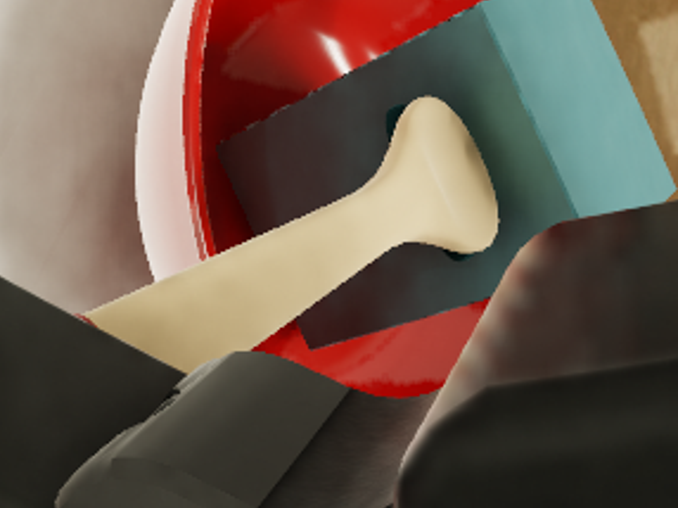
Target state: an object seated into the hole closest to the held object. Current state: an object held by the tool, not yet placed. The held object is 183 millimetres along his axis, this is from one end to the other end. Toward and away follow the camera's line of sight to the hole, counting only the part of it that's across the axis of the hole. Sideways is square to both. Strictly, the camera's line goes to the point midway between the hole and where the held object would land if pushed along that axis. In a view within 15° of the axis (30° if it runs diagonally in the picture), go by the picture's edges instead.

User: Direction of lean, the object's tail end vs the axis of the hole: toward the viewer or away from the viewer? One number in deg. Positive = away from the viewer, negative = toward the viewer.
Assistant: -14
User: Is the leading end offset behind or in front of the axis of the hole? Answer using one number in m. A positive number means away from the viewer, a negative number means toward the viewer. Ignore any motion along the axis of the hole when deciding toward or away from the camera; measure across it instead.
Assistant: -0.0127
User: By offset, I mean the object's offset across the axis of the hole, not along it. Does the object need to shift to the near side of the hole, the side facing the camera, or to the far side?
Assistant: far
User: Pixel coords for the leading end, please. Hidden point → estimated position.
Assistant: (475, 159)
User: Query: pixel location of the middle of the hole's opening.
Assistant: (430, 183)
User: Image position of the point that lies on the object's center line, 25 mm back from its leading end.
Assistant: (432, 184)
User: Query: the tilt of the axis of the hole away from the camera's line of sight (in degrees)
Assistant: 37
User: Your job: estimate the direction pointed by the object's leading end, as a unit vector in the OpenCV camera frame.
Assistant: [0.42, -0.15, 0.90]
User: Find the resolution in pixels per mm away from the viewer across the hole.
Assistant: 4.0
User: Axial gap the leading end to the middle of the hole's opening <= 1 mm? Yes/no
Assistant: yes
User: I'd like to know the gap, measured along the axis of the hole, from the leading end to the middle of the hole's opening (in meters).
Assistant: 0.0004
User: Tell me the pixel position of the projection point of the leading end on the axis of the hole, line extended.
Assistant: (429, 184)
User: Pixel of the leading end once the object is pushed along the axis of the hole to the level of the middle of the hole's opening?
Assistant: (476, 158)
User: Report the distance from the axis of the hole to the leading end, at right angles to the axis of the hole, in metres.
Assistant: 0.0127
